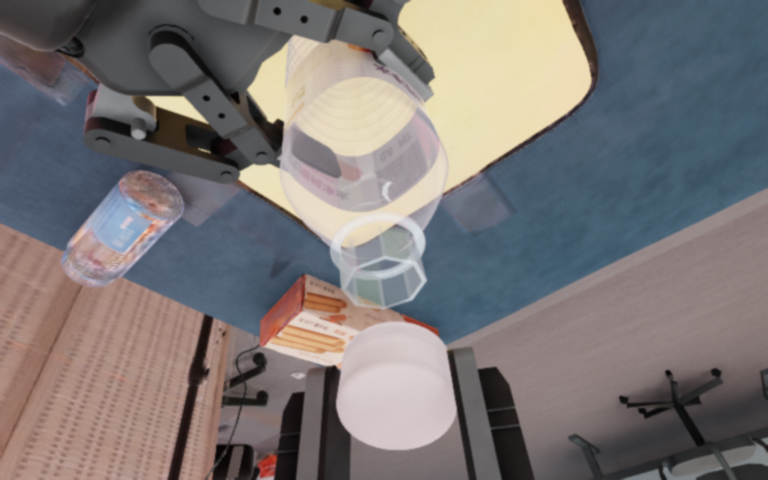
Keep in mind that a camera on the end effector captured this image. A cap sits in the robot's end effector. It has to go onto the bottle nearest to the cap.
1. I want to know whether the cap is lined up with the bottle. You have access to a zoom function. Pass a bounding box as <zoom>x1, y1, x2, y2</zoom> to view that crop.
<zoom>290, 180, 590, 480</zoom>
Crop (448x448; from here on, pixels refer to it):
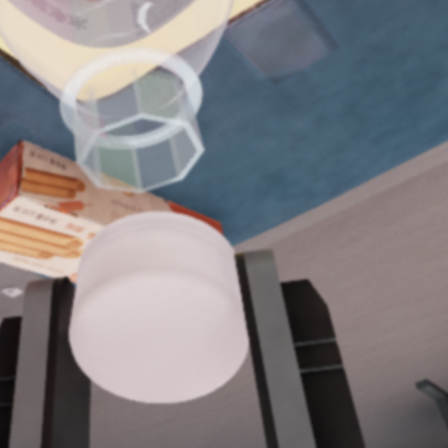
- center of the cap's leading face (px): (158, 276)
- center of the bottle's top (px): (141, 156)
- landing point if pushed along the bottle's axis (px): (145, 190)

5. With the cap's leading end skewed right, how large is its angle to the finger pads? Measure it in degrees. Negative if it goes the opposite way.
0.0

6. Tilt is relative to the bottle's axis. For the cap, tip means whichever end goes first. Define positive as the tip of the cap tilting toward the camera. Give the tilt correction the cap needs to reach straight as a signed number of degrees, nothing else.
20.2

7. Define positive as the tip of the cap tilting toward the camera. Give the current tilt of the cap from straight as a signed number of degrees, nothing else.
-20.2

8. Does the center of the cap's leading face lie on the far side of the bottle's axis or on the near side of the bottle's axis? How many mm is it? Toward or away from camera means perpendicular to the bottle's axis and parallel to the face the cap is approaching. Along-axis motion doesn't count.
far side, 12 mm

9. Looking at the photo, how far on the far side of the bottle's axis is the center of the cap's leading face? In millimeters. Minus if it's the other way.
+12
